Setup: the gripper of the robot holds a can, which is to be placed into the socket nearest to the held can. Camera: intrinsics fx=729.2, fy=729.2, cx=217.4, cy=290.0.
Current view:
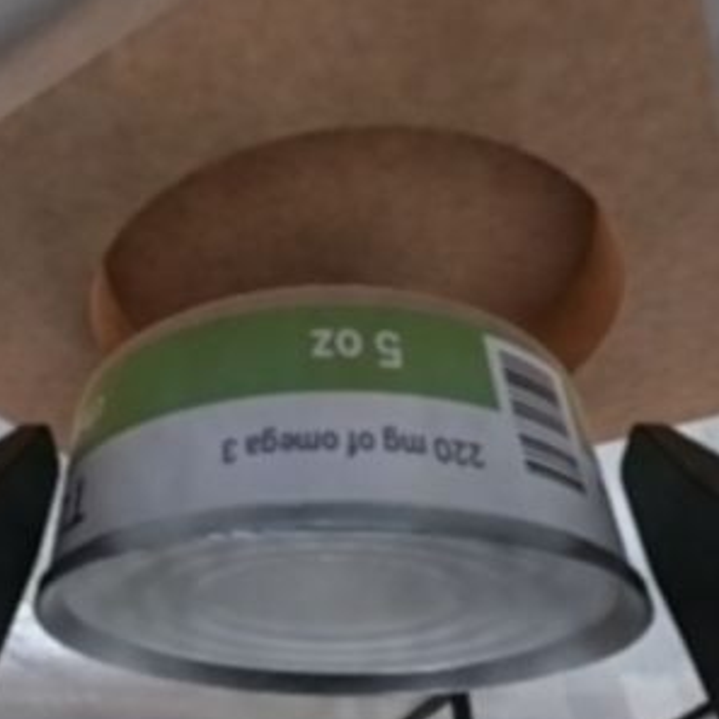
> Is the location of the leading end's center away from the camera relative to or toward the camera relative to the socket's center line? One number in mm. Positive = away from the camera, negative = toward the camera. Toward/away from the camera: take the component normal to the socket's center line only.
15.0

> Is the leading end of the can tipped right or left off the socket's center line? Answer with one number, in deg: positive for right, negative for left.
1

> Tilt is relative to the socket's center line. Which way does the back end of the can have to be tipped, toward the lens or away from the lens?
Toward the lens

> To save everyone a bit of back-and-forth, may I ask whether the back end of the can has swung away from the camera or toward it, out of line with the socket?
Away

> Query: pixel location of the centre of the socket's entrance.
(346, 333)

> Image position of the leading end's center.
(317, 424)

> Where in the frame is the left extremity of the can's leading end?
(97, 434)

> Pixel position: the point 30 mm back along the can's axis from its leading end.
(327, 603)

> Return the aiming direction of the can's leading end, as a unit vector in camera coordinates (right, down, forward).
[0.04, -0.78, 0.63]

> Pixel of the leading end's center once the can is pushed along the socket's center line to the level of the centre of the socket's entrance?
(315, 385)

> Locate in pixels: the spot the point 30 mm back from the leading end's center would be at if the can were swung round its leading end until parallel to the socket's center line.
(329, 601)
